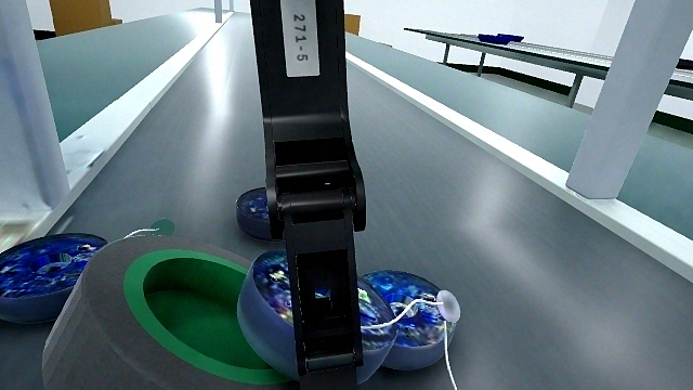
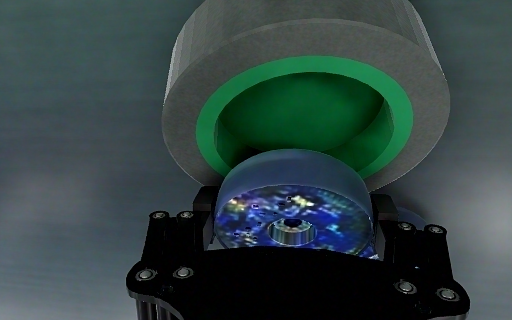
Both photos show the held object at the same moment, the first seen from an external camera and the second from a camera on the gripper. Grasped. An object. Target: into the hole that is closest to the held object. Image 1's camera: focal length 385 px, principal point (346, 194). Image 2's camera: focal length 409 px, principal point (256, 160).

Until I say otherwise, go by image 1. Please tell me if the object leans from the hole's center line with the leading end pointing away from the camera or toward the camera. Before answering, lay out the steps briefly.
Leading end at (307, 331)
20 mm back along its center line: (326, 293)
If it were straight, that would be at (331, 292)
The difference has a component of 2.1 px toward the camera
At about 0.9 px/mm, that's 2.1 / 0.9 = 2.3 mm
Its rear end leans asin(2.3 / 20) = 7° that way, so its leading end points away from the camera
=> away

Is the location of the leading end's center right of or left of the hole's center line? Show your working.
Leading end at (307, 331), hole at (229, 306)
Gap along the axis ≈ 4.3 mm
Pushed straight in, it lands at (302, 339)
Its miss has a component of 79.5 px right
Scale that way ≈ 2.42 px/mm
Offset = 79.5 / 2.42 = 32.9 mm
=> right

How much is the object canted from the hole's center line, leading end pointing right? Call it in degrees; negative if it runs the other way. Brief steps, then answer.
Leading end at (307, 331)
20 mm back along its center line: (326, 293)
If it were straight, that would be at (331, 292)
The difference has a component of 4.4 px left
At about 2.42 px/mm, that's 4.4 / 2.42 = 1.8 mm
Its rear end leans asin(1.8 / 20) = 5° that way, so its leading end points right
=> 5

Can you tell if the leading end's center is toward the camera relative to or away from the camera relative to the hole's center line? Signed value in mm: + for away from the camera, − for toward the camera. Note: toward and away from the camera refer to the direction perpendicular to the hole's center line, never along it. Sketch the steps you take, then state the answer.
Image 1: leading end at (307, 331), hole at (229, 306)
Image 2: leading end at (293, 195), hole at (302, 139)
Let g be the gap along the axis, d the offset away from image 1's camera, and s the offset to the right in image 1
s ≈ 32.9 mm
In image 1 it looks 5.5 mm out along the axis: 0.88 g + 0.48 d - 0.05 s = 5.5
In image 2 it looks -6.4 mm across the axis (right is positive): 0.92 d - 0.4 s = -6.4
Solving: g = 4.1 mm, d = 7.3 mm
=> 7.3
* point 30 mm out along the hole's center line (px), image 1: (265, 244)
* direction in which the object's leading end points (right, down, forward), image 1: [-0.43, 0.87, 0.23]
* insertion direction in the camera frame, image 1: [-0.52, 0.85, 0.12]
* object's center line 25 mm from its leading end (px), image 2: (291, 244)
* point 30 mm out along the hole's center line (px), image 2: (309, 209)
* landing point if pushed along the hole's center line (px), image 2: (292, 186)
